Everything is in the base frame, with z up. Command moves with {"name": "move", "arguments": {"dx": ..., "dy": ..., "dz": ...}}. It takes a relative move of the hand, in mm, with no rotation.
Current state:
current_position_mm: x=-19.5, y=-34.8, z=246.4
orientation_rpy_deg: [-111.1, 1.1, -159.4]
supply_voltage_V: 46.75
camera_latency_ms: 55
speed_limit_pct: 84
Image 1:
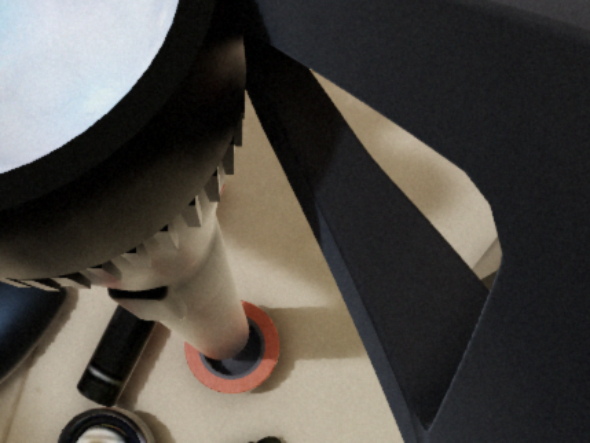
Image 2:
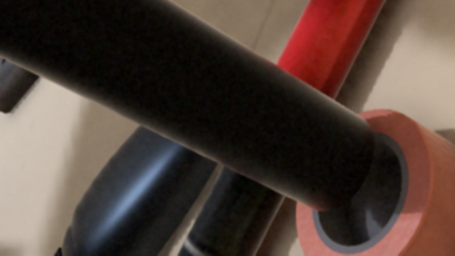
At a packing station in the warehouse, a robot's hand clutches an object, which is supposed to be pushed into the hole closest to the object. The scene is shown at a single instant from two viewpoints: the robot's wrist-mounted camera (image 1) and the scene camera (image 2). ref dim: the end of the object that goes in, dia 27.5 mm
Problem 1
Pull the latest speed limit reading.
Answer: 84%

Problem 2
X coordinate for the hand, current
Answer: -19.5

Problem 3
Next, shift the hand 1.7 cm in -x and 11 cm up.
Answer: {"name": "move", "arguments": {"dx": -17.0, "dy": 0.0, "dz": 110.0}}
